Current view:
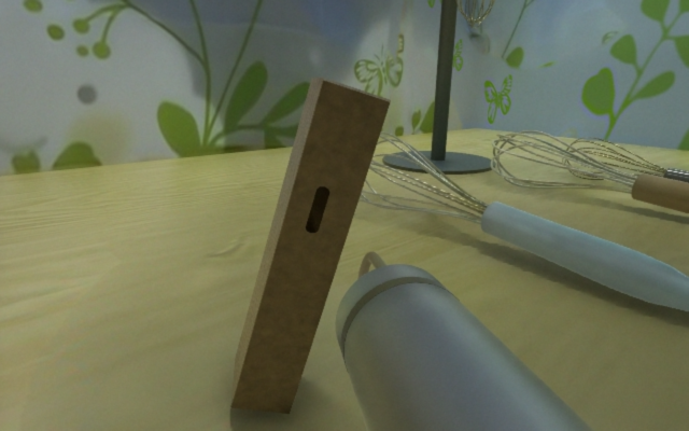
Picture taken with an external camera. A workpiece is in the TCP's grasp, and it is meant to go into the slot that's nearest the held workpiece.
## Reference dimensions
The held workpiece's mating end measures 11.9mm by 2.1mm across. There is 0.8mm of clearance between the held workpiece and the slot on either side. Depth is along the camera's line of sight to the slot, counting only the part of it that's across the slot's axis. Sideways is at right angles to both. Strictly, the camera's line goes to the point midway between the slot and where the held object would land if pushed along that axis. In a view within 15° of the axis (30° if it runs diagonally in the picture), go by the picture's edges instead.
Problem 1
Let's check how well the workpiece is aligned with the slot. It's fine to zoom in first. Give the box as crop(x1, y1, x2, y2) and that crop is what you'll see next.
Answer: crop(250, 110, 530, 390)
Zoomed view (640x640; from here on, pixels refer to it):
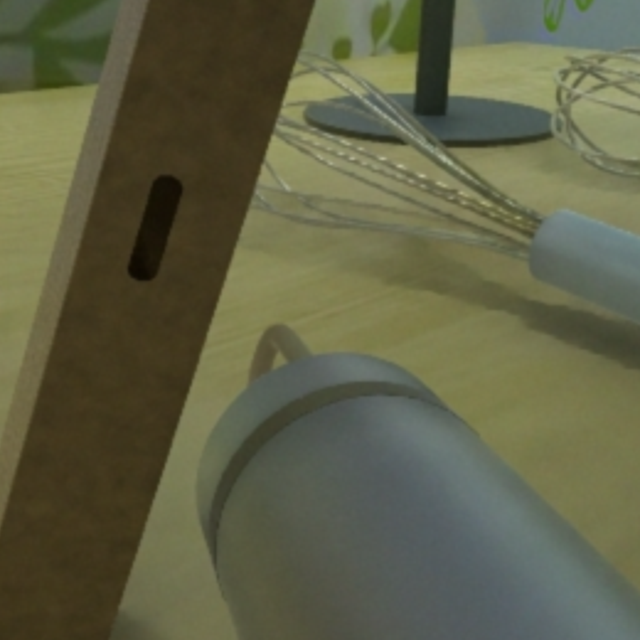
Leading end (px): [258, 367]
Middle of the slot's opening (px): [155, 229]
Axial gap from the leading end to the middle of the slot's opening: 29.7 mm
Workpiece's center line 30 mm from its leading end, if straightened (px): [367, 568]
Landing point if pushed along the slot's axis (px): [201, 263]
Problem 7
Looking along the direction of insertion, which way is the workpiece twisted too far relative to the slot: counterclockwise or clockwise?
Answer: counterclockwise
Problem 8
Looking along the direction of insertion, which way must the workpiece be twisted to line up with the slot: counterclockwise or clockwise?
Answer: clockwise
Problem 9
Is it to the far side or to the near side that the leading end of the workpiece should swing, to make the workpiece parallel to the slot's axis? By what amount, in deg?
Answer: Near side, 4 deg
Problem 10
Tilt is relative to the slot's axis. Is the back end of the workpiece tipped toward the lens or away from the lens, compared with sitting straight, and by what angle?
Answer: Toward the lens, 4°
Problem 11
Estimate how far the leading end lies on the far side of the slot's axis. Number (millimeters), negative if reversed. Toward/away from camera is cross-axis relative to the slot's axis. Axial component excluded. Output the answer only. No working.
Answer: 6.6
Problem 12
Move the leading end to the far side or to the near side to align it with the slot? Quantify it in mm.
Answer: Near side, 6.6 mm
